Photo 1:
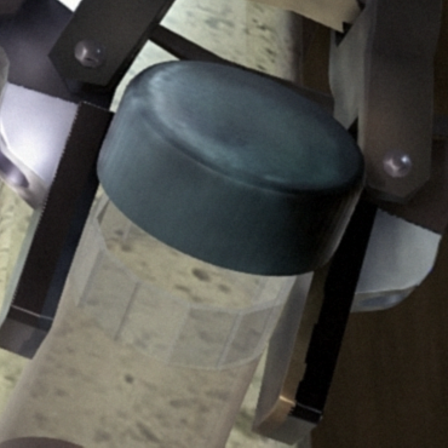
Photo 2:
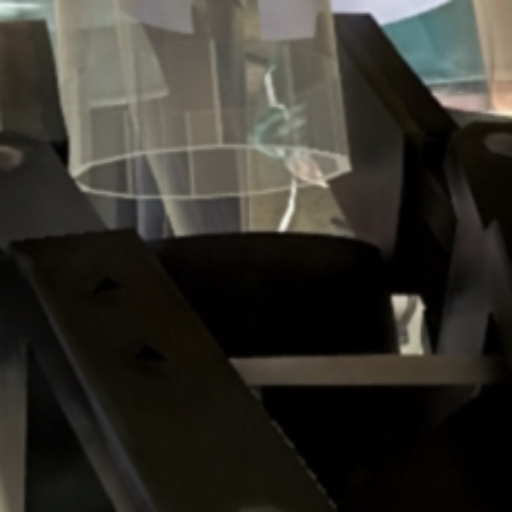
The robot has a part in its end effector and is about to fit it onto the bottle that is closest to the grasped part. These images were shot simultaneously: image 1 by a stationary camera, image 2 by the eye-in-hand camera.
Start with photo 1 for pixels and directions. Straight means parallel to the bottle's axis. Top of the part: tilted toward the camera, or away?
Away
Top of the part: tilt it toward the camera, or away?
Toward
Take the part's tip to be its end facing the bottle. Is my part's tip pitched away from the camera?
No.
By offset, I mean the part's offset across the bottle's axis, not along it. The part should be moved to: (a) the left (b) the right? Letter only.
a
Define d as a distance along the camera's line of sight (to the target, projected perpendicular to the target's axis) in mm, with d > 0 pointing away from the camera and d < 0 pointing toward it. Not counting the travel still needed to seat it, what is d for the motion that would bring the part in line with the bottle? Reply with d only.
3.3
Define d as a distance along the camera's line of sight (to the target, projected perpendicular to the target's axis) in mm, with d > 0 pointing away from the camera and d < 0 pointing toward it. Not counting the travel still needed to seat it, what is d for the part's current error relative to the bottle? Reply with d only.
-3.3
